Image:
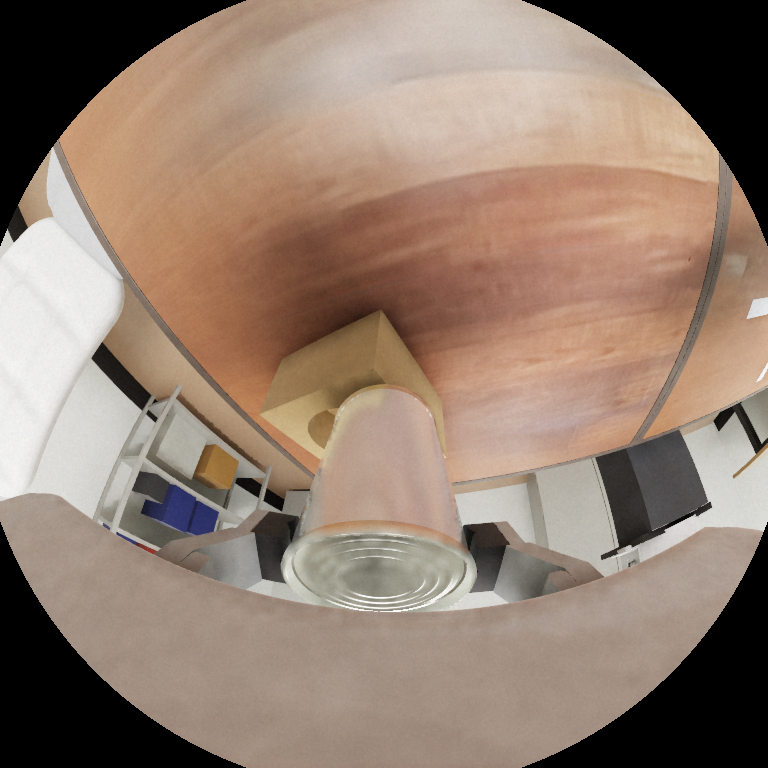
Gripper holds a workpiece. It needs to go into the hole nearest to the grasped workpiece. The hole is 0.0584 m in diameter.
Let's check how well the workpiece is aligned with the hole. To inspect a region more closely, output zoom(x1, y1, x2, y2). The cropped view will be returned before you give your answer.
zoom(260, 300, 620, 660)
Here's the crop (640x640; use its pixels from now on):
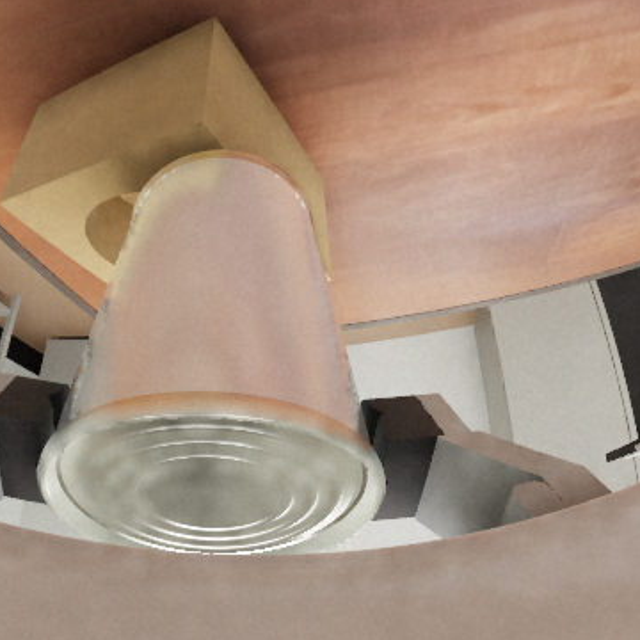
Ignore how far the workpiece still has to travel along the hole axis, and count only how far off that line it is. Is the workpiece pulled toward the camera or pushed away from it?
pulled
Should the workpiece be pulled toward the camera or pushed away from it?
pushed
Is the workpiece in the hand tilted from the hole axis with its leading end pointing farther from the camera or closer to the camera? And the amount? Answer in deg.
farther, 27.0°
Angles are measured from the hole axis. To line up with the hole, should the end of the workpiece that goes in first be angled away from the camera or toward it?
toward
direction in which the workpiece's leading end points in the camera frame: [0.02, -0.34, 0.94]
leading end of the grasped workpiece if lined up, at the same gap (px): (162, 273)
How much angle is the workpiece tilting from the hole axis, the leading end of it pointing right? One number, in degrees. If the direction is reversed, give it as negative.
1.2
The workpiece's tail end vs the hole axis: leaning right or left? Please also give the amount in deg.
left, 1.2°
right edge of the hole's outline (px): (249, 251)
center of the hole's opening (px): (166, 243)
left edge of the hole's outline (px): (85, 232)
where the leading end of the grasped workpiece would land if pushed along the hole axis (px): (224, 201)
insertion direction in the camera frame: [0.06, -0.73, 0.68]
